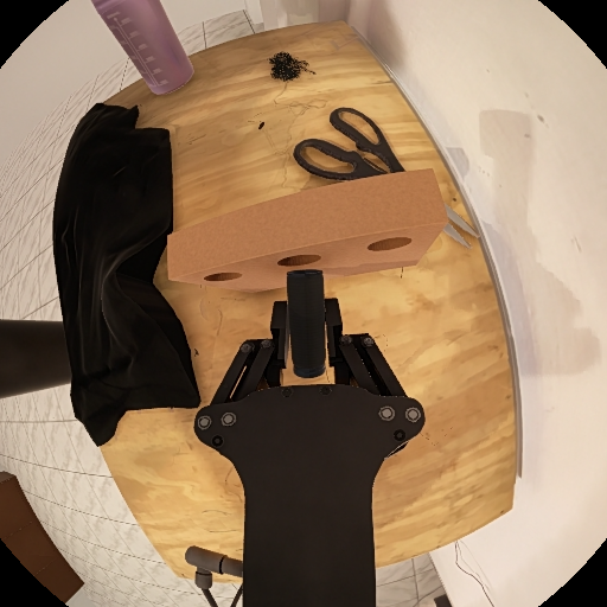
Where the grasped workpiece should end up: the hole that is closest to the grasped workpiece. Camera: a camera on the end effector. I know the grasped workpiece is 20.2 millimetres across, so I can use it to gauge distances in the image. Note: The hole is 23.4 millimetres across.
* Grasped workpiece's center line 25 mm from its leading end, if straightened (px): (310, 318)
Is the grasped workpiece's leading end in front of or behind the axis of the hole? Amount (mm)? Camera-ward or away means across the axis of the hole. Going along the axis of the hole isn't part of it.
Can't tell exactly from this view: probably between 6 mm in front and 6 mm behind. I'd look again from closer, or from another side.
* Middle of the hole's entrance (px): (299, 260)
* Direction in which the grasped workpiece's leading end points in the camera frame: [-0.05, -0.97, -0.24]
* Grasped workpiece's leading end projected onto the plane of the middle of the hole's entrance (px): (303, 261)
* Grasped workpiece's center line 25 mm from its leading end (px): (306, 316)
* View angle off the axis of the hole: 77°
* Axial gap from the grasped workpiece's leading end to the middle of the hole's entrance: 6 mm
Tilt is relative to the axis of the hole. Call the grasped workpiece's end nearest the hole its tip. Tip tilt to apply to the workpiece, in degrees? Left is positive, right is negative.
+5°
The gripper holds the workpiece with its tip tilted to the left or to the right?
The tip is tilted to the right.
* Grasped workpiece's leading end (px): (304, 271)
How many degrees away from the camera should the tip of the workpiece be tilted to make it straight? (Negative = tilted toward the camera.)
18°
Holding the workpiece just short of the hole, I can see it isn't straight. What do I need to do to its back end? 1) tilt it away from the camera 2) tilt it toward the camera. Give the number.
2
